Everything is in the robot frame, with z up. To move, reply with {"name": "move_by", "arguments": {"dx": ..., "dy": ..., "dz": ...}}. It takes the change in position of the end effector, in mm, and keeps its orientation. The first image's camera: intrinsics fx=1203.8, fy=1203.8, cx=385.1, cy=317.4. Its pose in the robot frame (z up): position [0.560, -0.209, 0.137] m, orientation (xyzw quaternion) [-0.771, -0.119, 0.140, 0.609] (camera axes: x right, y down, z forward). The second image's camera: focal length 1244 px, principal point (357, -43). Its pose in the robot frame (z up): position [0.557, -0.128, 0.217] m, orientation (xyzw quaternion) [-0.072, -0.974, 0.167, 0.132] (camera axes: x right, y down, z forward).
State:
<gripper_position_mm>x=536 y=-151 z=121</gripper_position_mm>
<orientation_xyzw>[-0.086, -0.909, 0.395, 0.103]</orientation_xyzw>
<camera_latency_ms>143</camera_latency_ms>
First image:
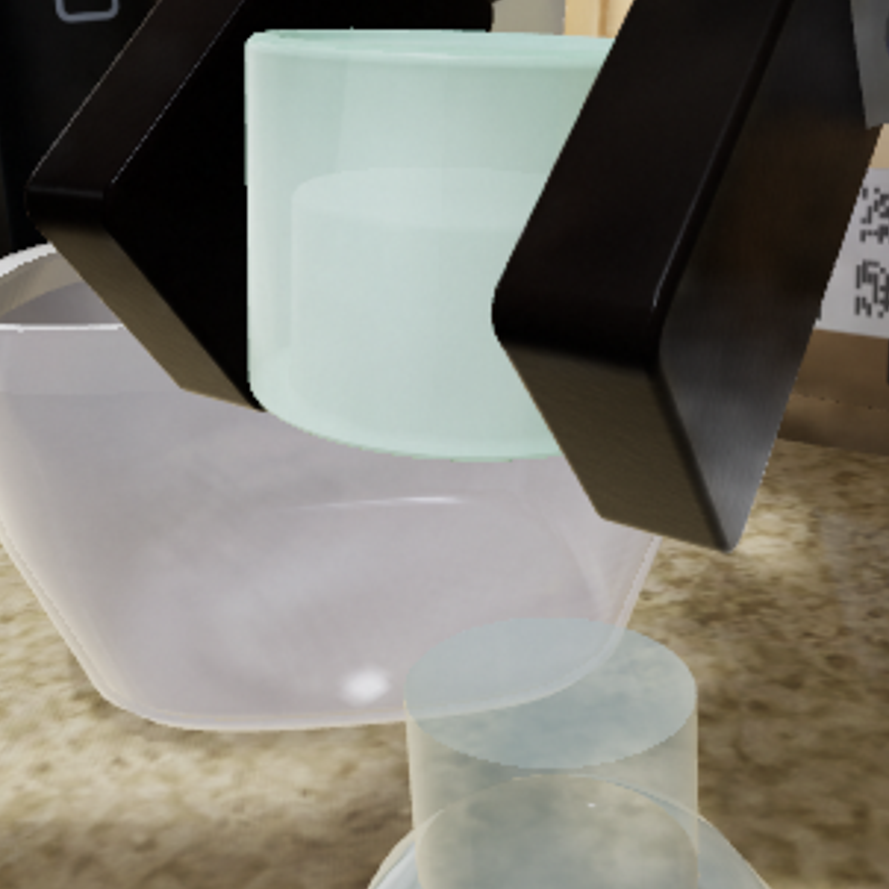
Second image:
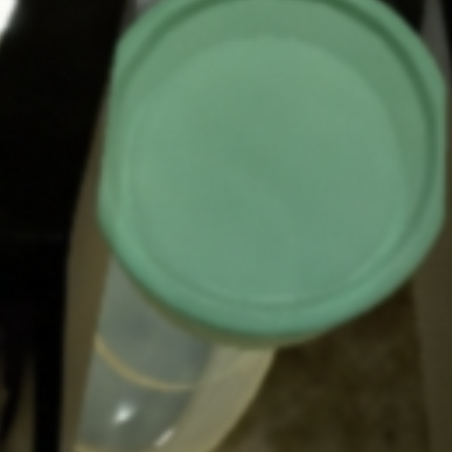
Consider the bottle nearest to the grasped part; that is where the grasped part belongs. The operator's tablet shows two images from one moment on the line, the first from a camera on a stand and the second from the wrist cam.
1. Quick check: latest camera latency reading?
143 ms
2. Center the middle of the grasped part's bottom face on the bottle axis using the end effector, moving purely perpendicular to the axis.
{"name": "move_by", "arguments": {"dx": 4, "dy": 4, "dz": 0}}
